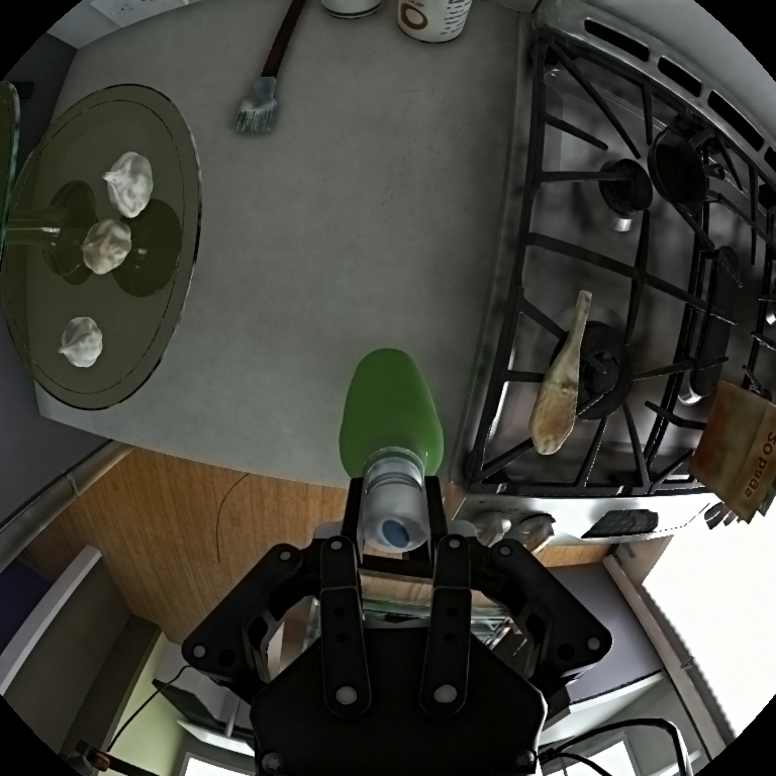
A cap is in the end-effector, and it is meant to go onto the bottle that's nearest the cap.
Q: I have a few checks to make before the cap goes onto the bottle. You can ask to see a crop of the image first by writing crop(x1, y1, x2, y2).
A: crop(360, 430, 470, 540)
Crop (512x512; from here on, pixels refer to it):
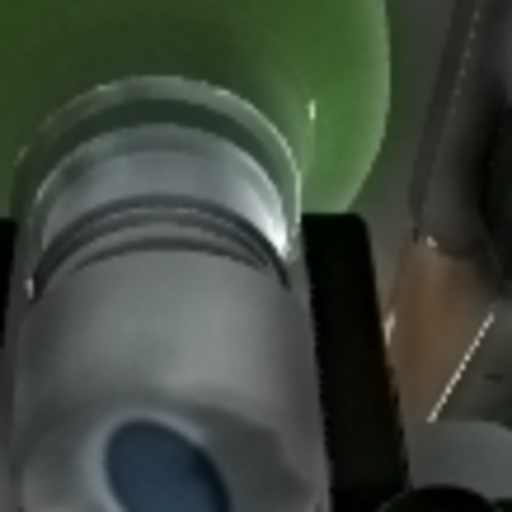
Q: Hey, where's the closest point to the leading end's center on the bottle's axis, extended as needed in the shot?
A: (163, 362)
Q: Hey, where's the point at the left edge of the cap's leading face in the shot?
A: (17, 359)
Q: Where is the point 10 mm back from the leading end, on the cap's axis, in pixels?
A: (167, 432)
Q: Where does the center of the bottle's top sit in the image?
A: (162, 340)
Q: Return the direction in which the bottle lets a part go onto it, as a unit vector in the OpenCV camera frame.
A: [-0.01, -0.32, 0.95]
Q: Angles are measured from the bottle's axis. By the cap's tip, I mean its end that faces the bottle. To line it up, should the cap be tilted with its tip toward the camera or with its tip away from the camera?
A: Tilt it 8° with its tip away from the camera.
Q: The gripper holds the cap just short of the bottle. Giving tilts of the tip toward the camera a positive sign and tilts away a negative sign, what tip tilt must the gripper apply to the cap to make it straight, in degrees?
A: -8°
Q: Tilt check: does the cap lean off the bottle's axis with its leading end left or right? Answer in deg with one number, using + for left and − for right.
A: -1
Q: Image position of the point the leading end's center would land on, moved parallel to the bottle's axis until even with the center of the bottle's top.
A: (165, 334)
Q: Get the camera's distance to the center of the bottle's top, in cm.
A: 16.5 cm
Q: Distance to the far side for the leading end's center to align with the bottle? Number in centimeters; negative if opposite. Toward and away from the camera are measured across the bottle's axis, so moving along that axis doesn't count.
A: 0.1
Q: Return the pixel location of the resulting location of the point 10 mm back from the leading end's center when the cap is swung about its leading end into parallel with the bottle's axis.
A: (169, 421)
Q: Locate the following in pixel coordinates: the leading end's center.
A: (166, 357)
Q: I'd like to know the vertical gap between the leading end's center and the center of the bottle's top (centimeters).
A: 0.4
